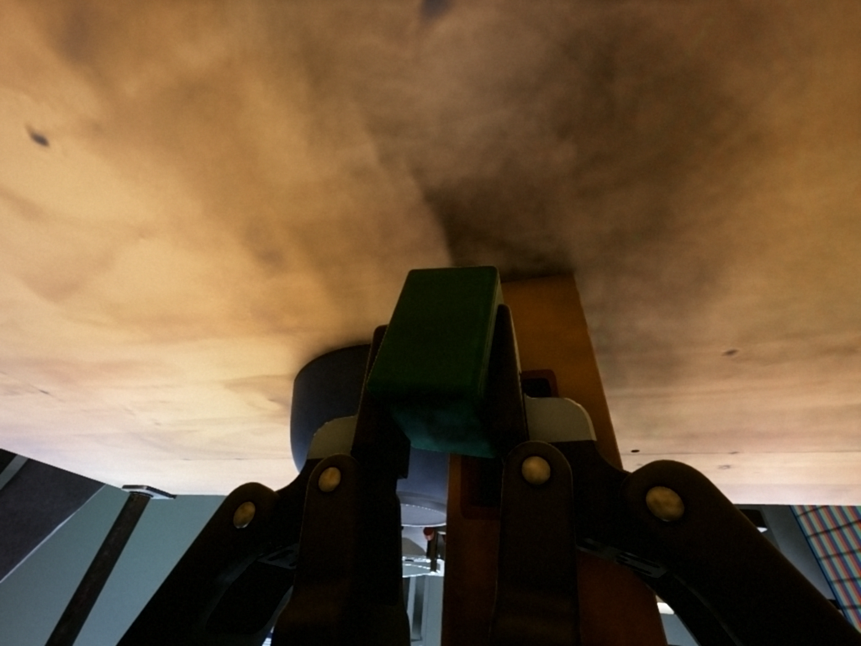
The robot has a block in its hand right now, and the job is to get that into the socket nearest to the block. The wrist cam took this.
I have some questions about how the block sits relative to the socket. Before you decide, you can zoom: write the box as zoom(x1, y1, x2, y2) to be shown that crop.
zoom(380, 210, 720, 550)
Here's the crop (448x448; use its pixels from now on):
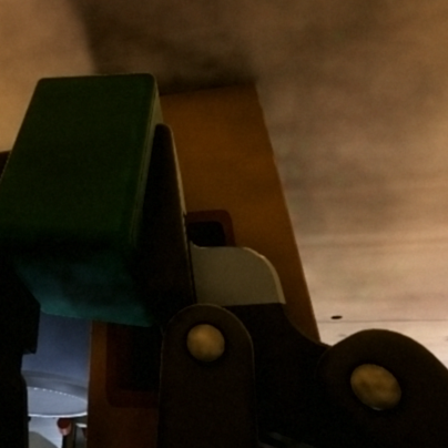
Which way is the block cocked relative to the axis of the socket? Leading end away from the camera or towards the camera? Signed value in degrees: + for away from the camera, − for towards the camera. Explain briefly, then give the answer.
If it were straight, the block would be seen about 31° from end-on
It's seen about 31° from end-on
Its rear end leans 31 - 31 = 0°
Answer: 0
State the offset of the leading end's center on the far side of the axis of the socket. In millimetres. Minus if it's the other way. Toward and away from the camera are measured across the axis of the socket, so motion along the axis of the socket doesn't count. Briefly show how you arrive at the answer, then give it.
Leading end at (111, 241), socket at (173, 298)
Gap along the axis ≈ 13.0 mm
Pushed straight in, it lands at (122, 265)
Its miss has a component of 48.2 px away from the camera
Scale that way ≈ 3.83 px/mm
Offset = 48.2 / 3.83 = 12.6 mm
Answer: +12.6
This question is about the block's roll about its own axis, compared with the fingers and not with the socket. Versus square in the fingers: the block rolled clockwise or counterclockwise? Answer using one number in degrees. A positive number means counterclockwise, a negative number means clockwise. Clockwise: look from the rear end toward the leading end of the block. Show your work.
Across its leading end, its midline runs from (61, 237) to (166, 245)
Square in the fingers, that would run from (59, 245) to (166, 236)
So it's rolled about 11° clockwise
Answer: -11
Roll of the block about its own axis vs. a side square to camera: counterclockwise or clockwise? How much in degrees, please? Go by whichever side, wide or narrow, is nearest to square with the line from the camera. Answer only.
29 deg clockwise
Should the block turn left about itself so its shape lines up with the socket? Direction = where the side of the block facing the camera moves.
No
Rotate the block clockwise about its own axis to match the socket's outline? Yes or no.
No
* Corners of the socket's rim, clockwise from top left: (117, 228), (222, 220), (247, 392), (115, 390)
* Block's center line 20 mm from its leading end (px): (92, 193)
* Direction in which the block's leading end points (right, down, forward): [0.27, 0.63, 0.73]
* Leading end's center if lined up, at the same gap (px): (166, 275)
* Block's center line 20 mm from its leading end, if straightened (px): (91, 194)
